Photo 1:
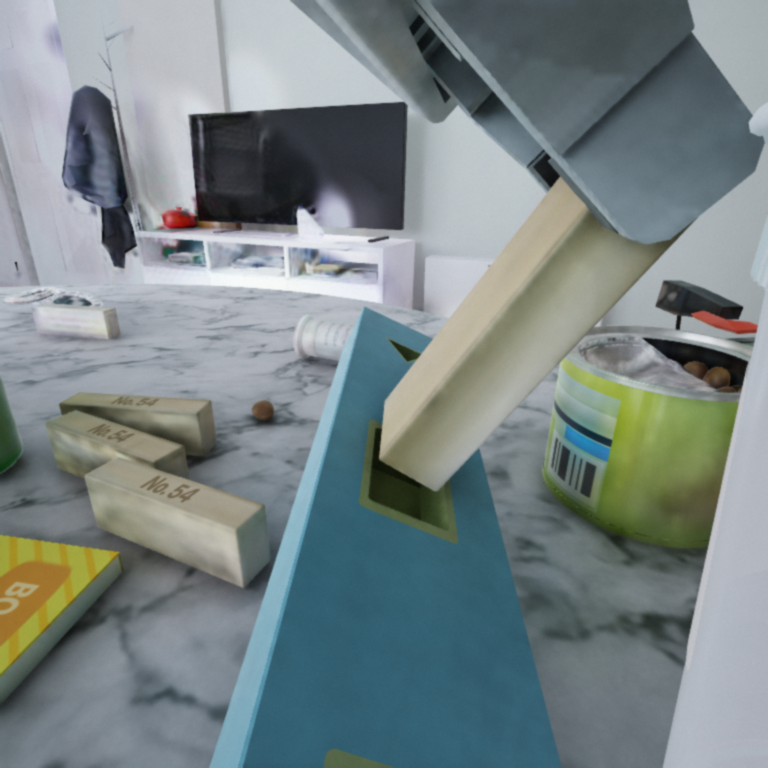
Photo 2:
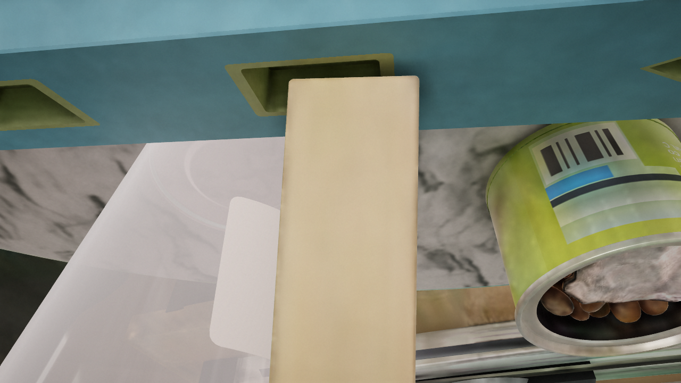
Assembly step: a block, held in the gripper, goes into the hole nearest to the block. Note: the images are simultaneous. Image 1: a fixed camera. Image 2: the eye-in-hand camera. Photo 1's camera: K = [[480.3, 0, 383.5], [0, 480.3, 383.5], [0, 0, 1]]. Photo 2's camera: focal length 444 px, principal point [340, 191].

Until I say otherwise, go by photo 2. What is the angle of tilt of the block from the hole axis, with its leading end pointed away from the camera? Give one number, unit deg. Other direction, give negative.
-8
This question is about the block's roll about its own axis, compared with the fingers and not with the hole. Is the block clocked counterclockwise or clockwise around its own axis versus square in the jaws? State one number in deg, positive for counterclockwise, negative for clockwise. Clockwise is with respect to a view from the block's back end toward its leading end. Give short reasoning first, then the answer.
Across its leading end, its midline runs from [297, 93] to [418, 90]
Square in the fingers, that would run from [296, 89] to [418, 94]
So it's rolled about 9° counterclockwise
So: 9
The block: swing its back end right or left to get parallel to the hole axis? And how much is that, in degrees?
right, 1°
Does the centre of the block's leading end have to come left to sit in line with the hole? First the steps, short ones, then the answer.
Leading end at [357, 91], hole at [316, 88]
Gap along the axis ≈ 2.0 mm
Pushed straight in, it lands at [357, 83]
Its miss has a component of 40.4 px right
Scale that way ≈ 4.78 px/mm
Offset = 40.4 / 4.78 = 8.5 mm
So: yes
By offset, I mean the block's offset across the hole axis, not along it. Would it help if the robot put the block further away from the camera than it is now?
Yes
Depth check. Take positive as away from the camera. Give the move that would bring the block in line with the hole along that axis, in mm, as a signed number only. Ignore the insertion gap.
+2.5
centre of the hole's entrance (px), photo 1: [408, 474]
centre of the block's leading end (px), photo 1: [407, 443]
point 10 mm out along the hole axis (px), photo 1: [429, 439]
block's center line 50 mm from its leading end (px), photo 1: [556, 270]
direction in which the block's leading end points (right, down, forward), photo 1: [-0.55, 0.72, 0.42]
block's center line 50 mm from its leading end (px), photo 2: [347, 346]
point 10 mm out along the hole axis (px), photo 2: [314, 131]
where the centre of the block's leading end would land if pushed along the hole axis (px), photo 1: [404, 450]
